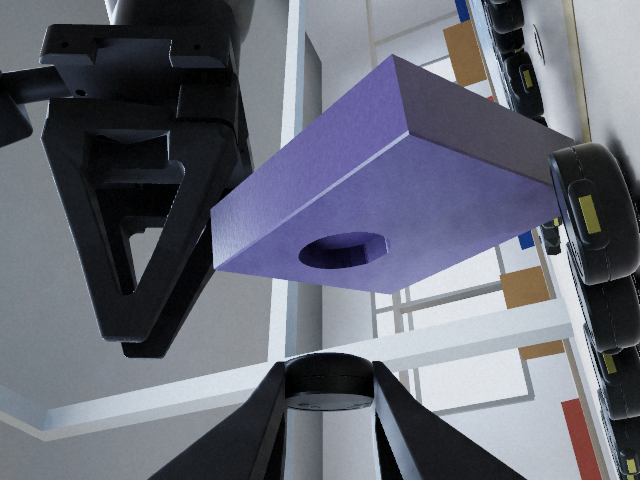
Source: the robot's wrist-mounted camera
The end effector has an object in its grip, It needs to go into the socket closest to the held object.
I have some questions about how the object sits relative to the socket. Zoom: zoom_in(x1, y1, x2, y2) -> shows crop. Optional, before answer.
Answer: zoom_in(160, 150, 450, 440)
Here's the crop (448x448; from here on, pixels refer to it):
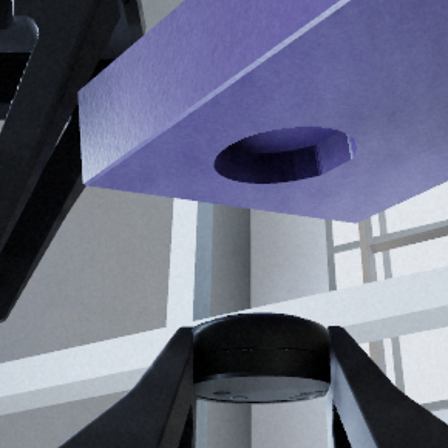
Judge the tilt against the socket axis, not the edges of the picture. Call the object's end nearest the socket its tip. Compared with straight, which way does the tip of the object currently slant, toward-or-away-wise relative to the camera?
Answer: Away from the camera
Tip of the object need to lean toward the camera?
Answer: Yes
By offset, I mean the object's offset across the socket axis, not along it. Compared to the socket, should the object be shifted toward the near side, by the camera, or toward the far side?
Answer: Toward the far side, 7 mm.
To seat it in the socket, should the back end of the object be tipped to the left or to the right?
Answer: right
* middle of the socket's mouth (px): (286, 157)
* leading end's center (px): (258, 324)
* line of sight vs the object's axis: 76°
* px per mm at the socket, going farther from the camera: 1.7
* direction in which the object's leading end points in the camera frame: [-0.01, -0.91, 0.42]
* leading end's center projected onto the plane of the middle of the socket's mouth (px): (236, 151)
